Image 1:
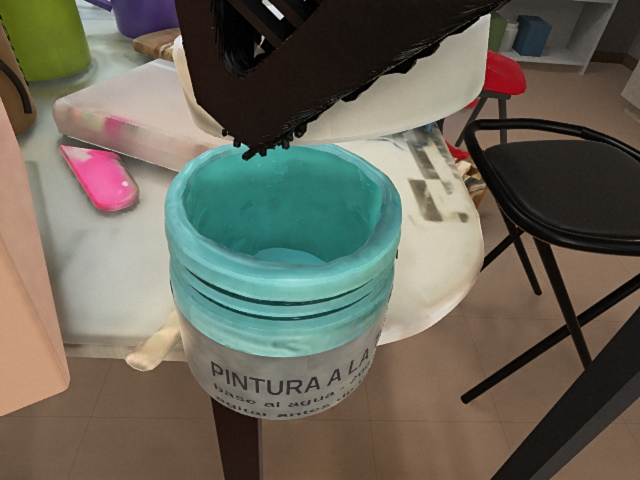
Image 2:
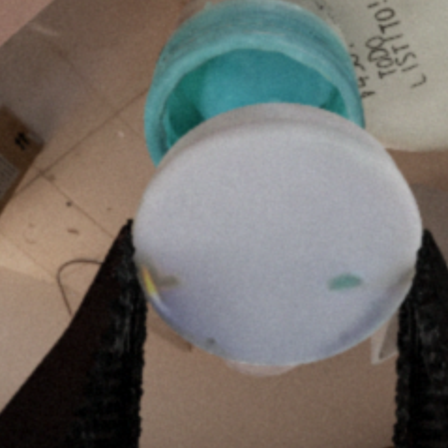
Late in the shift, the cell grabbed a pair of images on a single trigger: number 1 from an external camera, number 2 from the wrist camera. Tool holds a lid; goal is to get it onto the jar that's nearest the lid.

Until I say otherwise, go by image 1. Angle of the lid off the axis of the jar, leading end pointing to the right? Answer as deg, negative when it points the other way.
+11
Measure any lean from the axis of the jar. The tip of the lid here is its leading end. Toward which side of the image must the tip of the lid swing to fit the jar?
Left
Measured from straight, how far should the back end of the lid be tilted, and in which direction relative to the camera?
7°, toward the camera
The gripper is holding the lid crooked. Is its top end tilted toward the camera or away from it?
away
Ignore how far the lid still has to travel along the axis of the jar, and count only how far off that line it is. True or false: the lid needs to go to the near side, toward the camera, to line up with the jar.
True
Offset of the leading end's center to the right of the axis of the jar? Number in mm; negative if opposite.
+10
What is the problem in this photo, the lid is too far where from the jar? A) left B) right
B
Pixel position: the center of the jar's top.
[287, 190]
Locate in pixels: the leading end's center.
[333, 89]
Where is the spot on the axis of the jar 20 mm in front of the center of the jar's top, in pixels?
[289, 126]
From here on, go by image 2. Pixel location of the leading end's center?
[276, 230]
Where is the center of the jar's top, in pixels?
[253, 142]
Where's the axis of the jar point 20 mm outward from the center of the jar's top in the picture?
[252, 182]
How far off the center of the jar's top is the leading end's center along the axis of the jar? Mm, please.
30 mm
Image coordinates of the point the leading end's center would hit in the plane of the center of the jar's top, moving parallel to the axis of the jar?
[275, 163]
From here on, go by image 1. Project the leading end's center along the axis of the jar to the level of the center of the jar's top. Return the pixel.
[322, 191]
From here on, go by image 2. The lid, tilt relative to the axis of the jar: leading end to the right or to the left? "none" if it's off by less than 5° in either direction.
none
